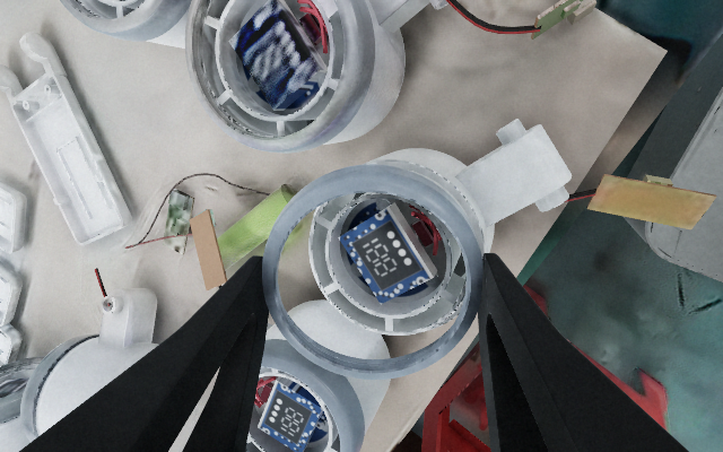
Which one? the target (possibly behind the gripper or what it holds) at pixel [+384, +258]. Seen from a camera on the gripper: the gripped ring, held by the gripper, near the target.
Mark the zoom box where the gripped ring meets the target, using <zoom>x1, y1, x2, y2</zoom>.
<zoom>170, 50, 540, 420</zoom>
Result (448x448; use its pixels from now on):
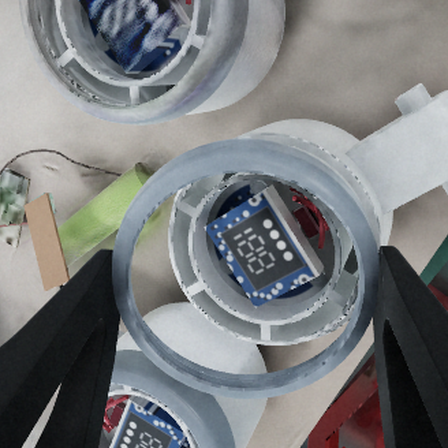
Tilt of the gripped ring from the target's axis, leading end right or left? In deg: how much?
left, 16°
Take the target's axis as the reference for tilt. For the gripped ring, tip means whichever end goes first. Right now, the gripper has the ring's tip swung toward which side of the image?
Left
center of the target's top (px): (260, 252)
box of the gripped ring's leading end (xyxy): [118, 138, 376, 379]
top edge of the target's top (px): (261, 149)
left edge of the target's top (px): (167, 241)
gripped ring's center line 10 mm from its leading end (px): (243, 284)
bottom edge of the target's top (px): (259, 345)
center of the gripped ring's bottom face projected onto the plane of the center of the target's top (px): (258, 252)
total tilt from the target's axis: 16°
